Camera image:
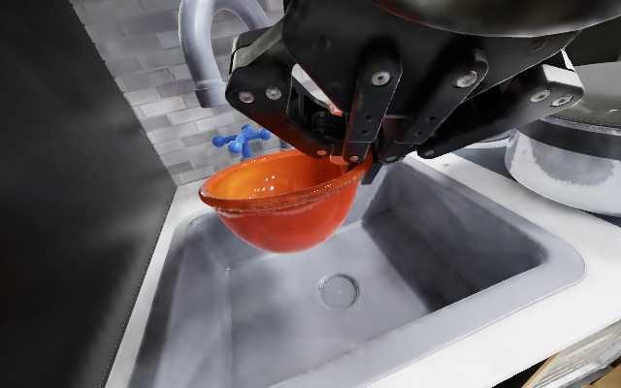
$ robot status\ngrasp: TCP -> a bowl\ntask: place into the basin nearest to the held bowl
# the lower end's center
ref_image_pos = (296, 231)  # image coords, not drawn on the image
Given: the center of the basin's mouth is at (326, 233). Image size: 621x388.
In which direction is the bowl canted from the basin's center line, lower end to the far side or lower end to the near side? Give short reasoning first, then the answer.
Lower end at (296, 231)
50 mm back along its center line: (283, 169)
If it were straight, that would be at (281, 175)
The difference has a component of 6.5 px to the far side
At about 0.69 px/mm, that's 6.5 / 0.69 = 9.4 mm
Its top leans asin(9.4 / 50) = 11° that way, so its lower end points to the near side
Answer: Near side
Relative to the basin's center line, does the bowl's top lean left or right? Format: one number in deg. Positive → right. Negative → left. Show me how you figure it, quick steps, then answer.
Lower end at (296, 231)
50 mm back along its center line: (283, 169)
If it were straight, that would be at (281, 175)
The difference has a component of 3.0 px right
At about 1.51 px/mm, that's 3.0 / 1.51 = 2.0 mm
Its top leans asin(2.0 / 50) = 2° that way, so its lower end points left
Answer: 2
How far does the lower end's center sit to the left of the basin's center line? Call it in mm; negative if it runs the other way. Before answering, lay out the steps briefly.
Lower end at (296, 231), basin at (326, 233)
Gap along the axis ≈ 6.4 mm
Pushed straight in, it lands at (298, 237)
Its miss has a component of 28.8 px left
Scale that way ≈ 1.29 px/mm
Offset = 28.8 / 1.29 = 22.3 mm
Answer: 22.3
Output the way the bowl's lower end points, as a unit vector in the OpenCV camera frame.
[0.15, 0.91, 0.38]
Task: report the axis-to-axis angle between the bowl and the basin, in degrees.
11
